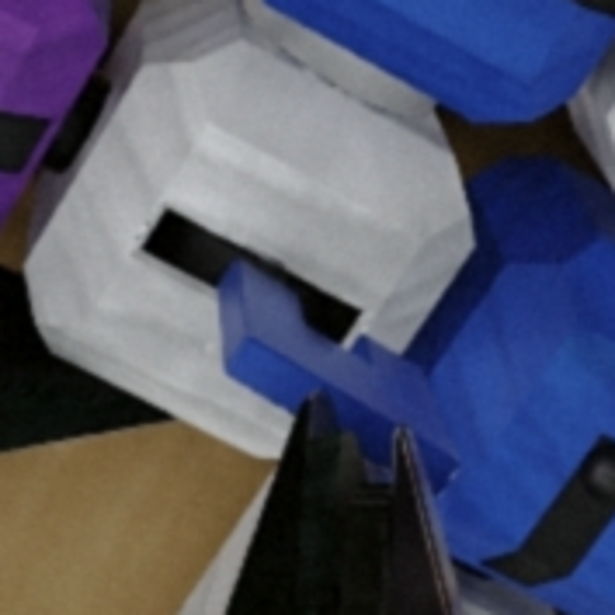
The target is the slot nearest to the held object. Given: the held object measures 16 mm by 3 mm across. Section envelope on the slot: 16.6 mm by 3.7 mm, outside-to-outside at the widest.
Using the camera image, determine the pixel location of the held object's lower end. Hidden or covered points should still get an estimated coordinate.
(316,318)

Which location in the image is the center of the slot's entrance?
(252,283)

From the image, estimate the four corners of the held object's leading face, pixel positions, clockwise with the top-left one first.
(237,254), (410,359), (394,382), (221,278)

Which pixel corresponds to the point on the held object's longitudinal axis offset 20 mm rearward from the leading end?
(339,407)

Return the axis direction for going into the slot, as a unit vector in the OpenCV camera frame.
[-0.03, -0.34, 0.94]

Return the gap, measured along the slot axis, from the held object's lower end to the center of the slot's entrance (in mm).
1 mm

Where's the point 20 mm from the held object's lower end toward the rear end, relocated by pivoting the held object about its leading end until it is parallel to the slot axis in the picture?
(342,450)

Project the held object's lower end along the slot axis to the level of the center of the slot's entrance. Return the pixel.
(315,312)

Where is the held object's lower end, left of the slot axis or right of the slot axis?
right

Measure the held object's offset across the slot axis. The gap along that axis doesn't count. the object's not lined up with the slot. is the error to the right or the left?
to the right

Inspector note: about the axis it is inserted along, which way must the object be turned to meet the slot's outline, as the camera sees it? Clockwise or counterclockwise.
counterclockwise

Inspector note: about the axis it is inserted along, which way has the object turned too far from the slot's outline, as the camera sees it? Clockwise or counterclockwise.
clockwise

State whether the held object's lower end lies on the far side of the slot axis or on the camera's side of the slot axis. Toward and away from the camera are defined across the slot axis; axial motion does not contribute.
far side

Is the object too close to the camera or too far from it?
Too far

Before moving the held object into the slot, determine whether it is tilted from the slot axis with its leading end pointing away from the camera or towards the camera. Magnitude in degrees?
away, 8°
